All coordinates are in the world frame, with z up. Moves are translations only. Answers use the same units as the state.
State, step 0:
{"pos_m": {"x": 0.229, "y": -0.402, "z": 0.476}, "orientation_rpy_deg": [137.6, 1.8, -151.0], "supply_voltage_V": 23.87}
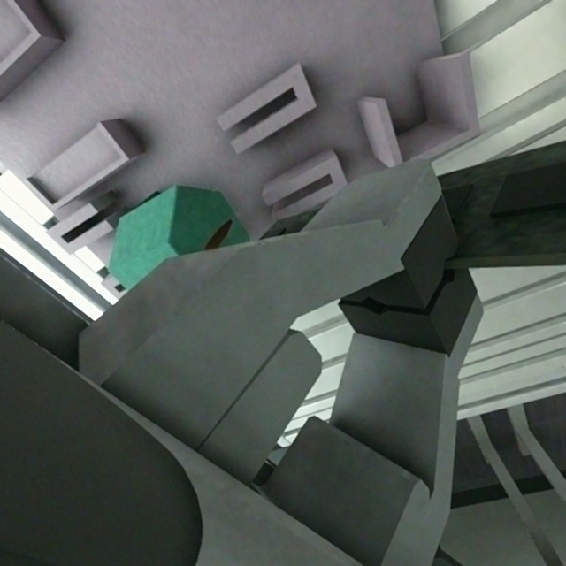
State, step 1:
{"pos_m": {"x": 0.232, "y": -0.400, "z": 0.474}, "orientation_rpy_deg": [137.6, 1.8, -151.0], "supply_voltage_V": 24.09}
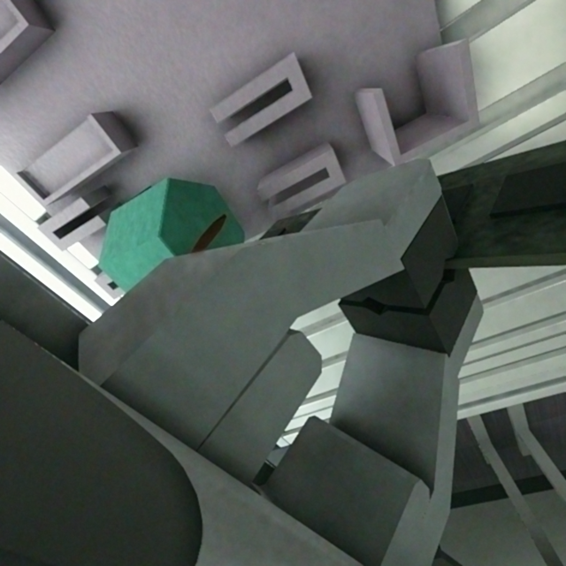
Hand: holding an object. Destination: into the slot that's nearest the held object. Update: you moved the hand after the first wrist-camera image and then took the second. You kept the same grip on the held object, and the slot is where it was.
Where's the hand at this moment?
{"x": 0.232, "y": -0.400, "z": 0.474}
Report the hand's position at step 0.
{"x": 0.229, "y": -0.402, "z": 0.476}
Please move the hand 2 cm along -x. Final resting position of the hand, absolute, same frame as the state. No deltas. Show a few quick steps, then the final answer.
Now at {"x": 0.232, "y": -0.400, "z": 0.474}
Move by {"x": -0.020, "y": 0.000, "z": 0.000}
x: 0.232 - 0.020 = 0.212
y: -0.400 + 0.000 = -0.400
z: 0.474 + 0.000 = 0.474
Final answer: {"x": 0.212, "y": -0.400, "z": 0.474}
